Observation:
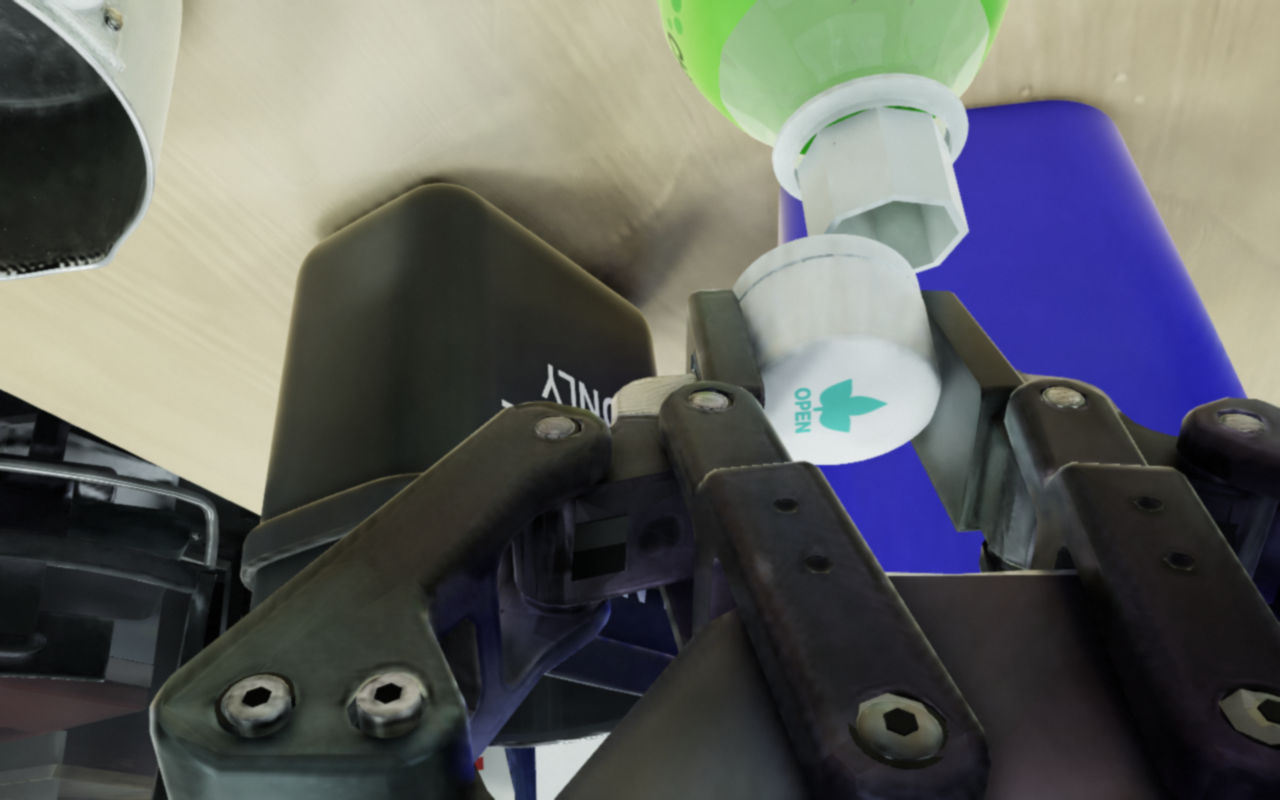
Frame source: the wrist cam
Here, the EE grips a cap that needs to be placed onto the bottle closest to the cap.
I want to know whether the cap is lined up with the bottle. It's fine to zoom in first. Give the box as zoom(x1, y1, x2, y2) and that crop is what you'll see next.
zoom(530, 90, 1060, 620)
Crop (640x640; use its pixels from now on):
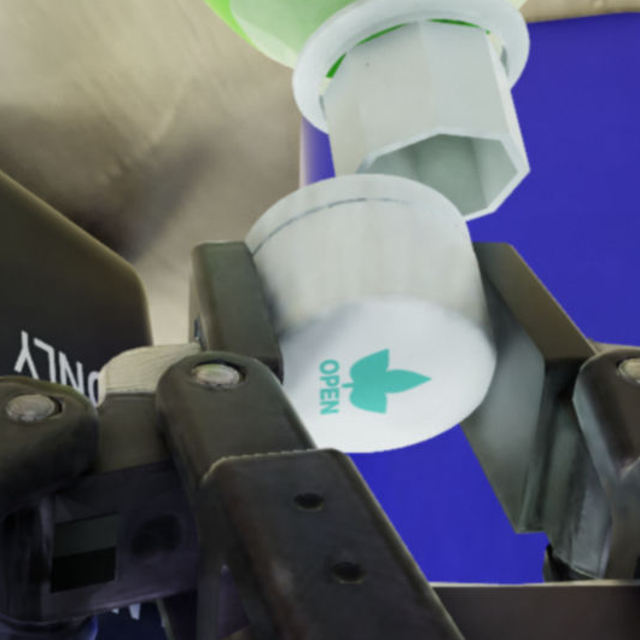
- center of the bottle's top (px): [433, 183]
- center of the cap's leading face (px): [352, 259]
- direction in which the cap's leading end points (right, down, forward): [0.00, -0.78, 0.63]
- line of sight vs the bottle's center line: 57°
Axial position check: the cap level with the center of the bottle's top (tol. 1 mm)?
no
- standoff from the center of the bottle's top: 9 mm
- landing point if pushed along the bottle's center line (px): [343, 199]
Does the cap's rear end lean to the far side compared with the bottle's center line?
no
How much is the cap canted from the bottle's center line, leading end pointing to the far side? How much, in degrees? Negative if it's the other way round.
13
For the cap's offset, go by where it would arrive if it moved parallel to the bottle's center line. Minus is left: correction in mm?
12 mm
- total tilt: 13°
